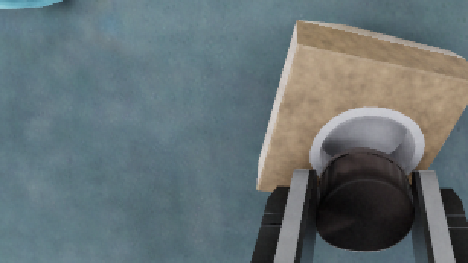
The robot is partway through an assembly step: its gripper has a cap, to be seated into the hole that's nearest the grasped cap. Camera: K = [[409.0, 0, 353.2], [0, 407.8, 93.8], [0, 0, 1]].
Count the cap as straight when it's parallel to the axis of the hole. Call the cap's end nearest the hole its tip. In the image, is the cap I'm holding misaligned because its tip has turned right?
Yes
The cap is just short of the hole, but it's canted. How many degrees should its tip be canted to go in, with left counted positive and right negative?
+4.7°
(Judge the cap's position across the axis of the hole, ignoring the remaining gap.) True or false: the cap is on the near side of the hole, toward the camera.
False
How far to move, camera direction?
10 mm toward the camera.
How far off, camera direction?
10 mm too far from the camera.
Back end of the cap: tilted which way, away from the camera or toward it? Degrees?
Toward the camera, 15.4°
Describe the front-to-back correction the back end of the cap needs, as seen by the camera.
Leaning away from the camera
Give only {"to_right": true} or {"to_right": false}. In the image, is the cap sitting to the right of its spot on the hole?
{"to_right": false}
